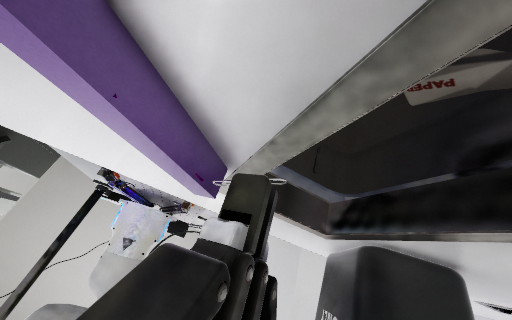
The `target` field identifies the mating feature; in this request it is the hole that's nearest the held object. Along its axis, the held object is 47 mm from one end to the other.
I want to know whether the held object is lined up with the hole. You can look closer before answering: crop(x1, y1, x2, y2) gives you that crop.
crop(160, 140, 260, 240)
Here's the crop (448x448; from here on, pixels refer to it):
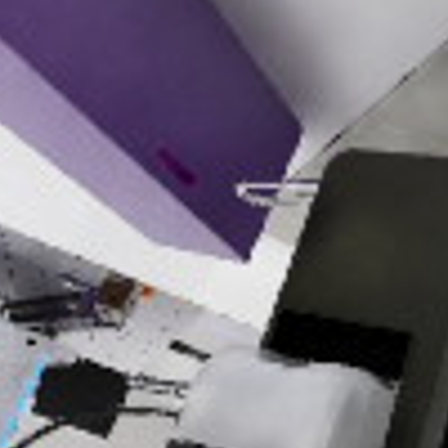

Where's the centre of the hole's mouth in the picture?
[177, 168]

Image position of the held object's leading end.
[239, 194]

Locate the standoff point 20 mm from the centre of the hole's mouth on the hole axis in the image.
[296, 190]

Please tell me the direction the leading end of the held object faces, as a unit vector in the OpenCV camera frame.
[-0.93, 0.06, 0.35]

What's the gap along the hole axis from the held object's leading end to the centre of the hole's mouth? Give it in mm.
11 mm

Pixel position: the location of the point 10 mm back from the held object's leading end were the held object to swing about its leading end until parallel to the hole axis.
[301, 206]

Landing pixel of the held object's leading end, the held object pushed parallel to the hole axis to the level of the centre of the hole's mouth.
[174, 182]

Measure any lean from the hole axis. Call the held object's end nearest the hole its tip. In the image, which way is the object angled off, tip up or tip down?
Tip down

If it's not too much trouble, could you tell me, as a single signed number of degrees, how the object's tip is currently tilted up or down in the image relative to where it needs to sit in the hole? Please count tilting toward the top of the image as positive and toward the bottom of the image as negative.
-10.1°

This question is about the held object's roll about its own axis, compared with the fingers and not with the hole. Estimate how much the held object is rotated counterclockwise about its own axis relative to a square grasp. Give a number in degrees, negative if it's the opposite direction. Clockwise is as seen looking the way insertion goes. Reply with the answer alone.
10.0
